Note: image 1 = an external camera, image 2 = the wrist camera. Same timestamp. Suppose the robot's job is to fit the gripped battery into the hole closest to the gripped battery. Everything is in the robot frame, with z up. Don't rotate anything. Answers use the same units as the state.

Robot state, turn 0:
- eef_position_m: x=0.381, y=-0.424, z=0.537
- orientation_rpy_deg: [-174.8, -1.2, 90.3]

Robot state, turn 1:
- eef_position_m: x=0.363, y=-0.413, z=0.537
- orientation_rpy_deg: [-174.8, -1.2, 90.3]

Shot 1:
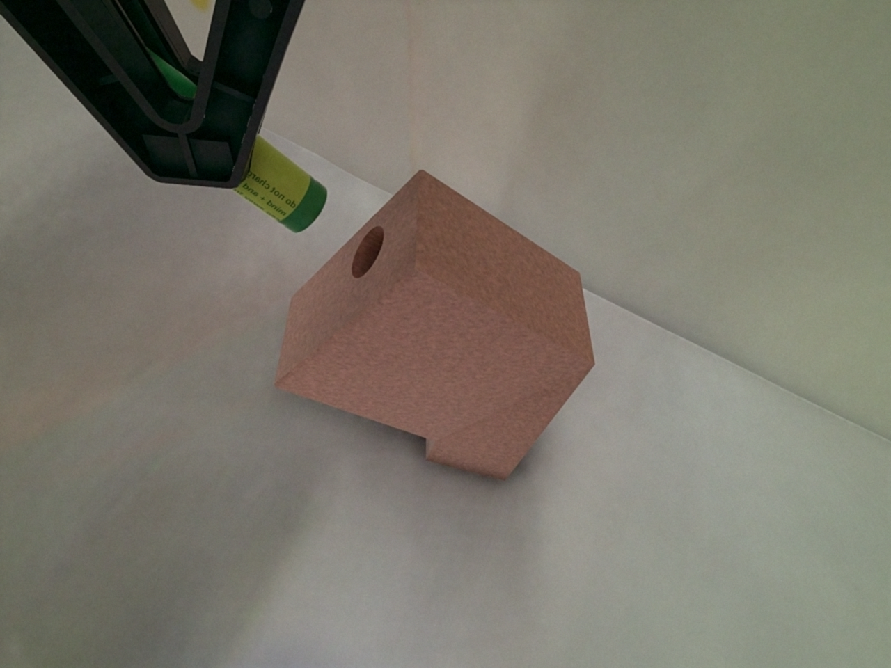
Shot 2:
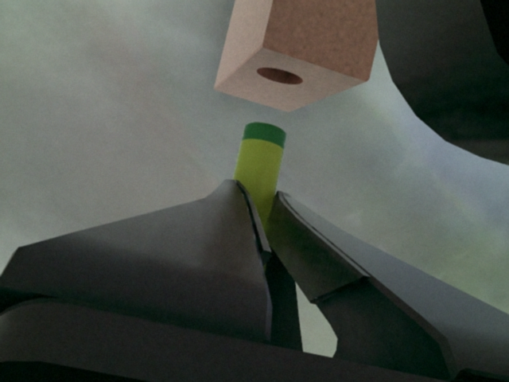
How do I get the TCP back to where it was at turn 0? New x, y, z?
x=0.381, y=-0.424, z=0.537
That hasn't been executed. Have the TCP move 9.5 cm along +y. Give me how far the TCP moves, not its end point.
x=0.000, y=0.095, z=0.000
